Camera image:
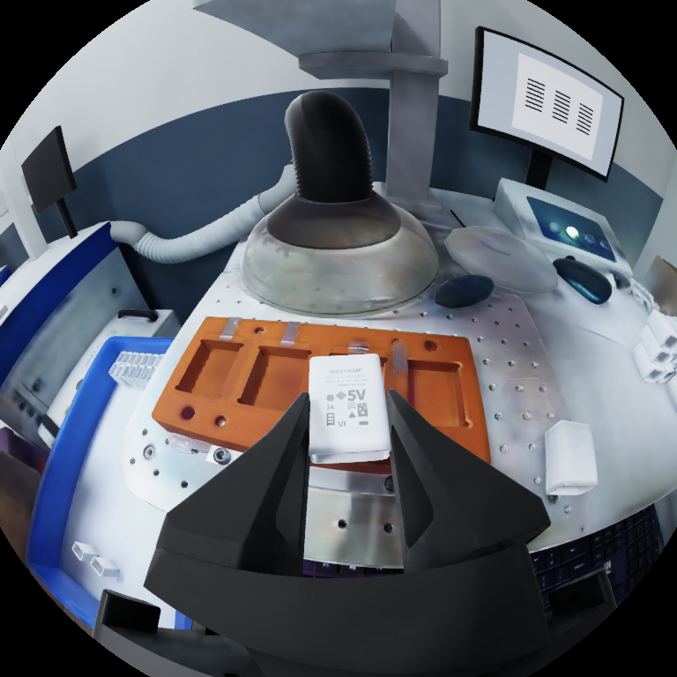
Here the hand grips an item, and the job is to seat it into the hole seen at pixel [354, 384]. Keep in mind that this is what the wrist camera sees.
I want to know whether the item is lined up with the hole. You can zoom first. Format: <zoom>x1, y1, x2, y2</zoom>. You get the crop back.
<zoom>230, 310, 480, 560</zoom>
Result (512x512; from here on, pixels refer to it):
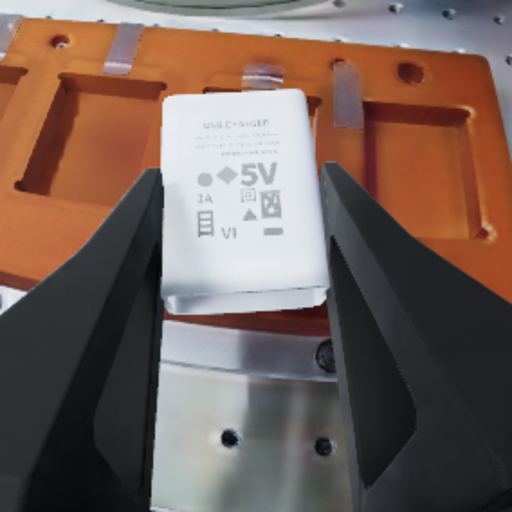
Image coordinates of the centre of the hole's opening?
[255, 153]
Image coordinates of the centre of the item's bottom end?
[239, 219]
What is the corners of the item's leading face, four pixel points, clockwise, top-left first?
[171, 139], [296, 132], [316, 306], [173, 314]
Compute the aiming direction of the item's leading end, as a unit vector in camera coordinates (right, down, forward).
[0.02, 0.59, 0.81]
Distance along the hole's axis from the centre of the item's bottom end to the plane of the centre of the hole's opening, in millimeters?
15.0 mm
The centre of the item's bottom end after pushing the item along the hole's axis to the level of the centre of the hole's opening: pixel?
[239, 243]
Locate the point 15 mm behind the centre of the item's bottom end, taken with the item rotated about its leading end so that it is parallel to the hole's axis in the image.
[240, 189]
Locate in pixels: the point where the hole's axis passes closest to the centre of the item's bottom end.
[257, 123]
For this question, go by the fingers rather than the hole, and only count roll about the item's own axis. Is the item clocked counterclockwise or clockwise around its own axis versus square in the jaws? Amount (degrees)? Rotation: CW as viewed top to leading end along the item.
2 degrees counterclockwise
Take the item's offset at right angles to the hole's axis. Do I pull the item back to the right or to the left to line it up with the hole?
right
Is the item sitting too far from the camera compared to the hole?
No
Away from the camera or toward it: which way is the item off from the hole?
toward
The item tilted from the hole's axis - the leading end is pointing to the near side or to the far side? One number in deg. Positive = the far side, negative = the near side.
7
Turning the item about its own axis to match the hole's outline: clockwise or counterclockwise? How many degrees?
10 degrees clockwise
